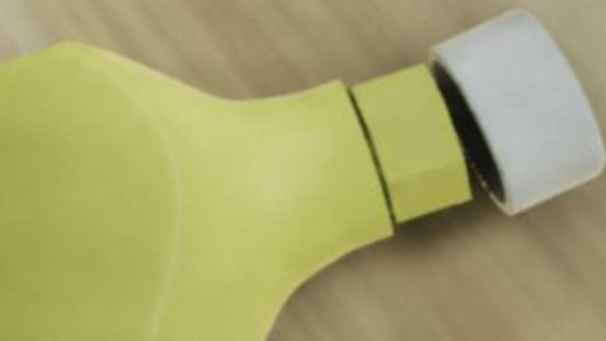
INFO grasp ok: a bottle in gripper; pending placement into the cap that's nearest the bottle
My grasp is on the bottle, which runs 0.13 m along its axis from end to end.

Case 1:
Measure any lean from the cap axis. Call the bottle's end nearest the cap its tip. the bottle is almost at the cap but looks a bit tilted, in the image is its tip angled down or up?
its tip is angled down.
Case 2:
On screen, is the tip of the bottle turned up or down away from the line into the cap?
down
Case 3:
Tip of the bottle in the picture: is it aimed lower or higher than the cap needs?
lower
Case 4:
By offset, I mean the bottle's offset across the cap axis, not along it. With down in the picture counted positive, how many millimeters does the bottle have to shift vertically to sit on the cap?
2 mm
